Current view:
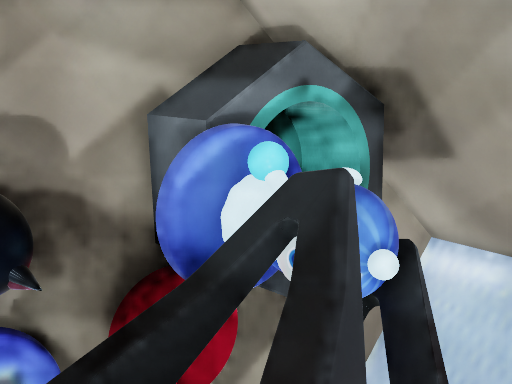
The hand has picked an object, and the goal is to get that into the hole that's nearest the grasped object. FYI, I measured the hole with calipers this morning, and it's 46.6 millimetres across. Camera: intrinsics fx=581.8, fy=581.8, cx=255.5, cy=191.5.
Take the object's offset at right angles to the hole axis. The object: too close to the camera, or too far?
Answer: Too close
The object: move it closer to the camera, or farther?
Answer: Farther
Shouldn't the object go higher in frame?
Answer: Yes
